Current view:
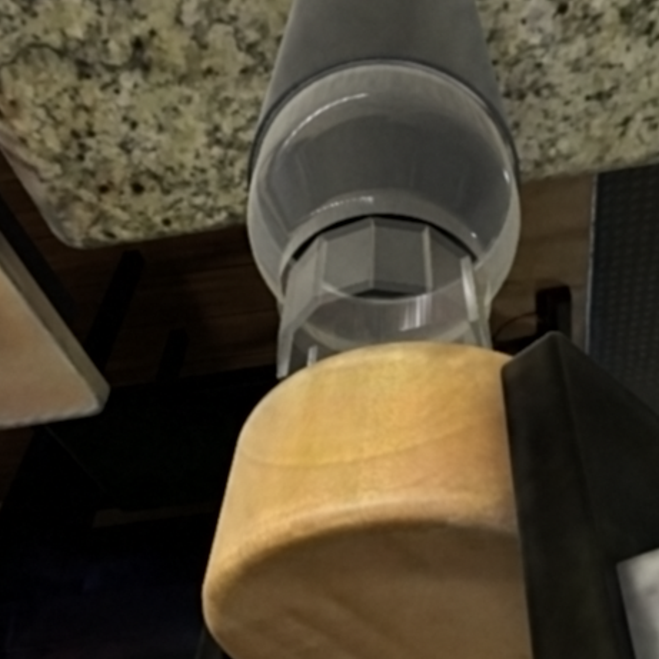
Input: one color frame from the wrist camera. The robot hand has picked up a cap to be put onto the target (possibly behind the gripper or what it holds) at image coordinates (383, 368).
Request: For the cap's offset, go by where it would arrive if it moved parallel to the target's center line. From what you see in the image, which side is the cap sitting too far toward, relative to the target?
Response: The right
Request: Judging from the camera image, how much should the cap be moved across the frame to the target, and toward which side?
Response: 6 mm toward the left
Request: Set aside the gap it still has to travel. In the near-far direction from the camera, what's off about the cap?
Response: It's too near the camera.
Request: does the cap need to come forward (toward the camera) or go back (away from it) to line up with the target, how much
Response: back, 19 mm
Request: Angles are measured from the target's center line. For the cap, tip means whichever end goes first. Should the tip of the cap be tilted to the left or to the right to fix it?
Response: The tip should be tilted to the left.
